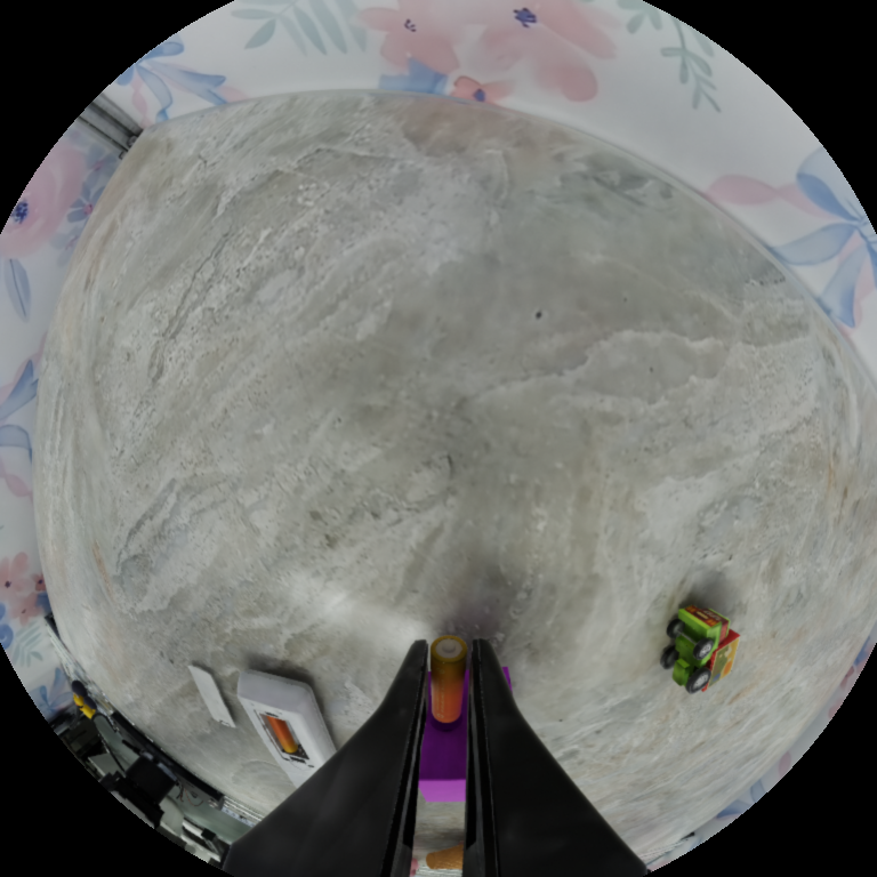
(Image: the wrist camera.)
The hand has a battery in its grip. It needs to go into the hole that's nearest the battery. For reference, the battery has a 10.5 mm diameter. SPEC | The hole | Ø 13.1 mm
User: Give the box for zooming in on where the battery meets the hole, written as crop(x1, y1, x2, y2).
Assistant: crop(390, 620, 520, 750)
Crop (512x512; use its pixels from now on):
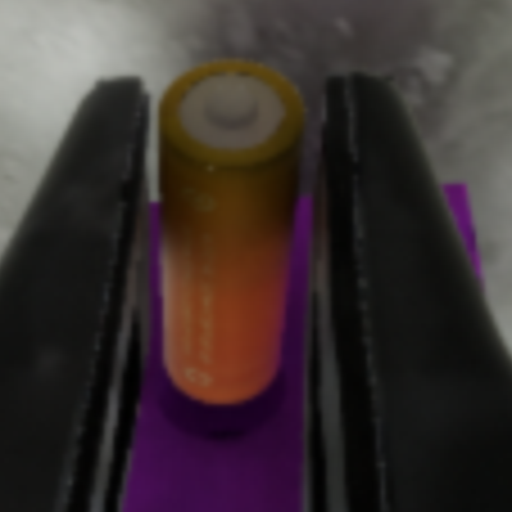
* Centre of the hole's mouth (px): (220,385)
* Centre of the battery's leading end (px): (222,361)
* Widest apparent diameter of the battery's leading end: 114 px
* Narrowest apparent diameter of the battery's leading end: 90 px
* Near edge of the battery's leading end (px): (227,407)
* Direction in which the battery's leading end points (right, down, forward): [0.00, 0.96, 0.29]
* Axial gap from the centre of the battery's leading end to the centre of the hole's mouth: 9.8 mm
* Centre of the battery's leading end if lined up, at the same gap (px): (214,344)
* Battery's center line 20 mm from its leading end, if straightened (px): (210,260)

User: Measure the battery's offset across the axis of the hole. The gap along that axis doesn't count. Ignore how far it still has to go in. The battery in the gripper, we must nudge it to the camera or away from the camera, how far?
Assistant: Away from the camera, 2.1 mm.

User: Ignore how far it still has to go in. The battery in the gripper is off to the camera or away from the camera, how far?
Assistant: To the camera, 2.1 mm.

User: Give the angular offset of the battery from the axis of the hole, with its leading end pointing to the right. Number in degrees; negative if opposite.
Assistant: -4

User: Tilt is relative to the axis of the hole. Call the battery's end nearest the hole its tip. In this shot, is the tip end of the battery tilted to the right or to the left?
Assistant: It's tilted to the left.
